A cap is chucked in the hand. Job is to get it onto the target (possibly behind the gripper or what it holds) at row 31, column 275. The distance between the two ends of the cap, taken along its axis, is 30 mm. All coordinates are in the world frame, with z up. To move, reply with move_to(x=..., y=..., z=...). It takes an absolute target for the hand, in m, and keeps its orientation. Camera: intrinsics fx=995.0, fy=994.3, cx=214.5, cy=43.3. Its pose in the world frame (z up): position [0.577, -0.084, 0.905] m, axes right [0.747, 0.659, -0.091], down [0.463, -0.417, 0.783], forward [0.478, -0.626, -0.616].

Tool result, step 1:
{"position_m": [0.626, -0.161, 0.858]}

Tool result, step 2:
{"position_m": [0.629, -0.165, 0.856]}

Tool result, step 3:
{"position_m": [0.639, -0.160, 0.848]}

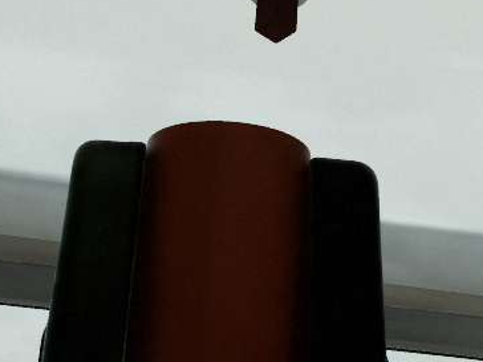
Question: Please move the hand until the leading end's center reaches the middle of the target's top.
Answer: move_to(x=0.638, y=-0.152, z=0.836)
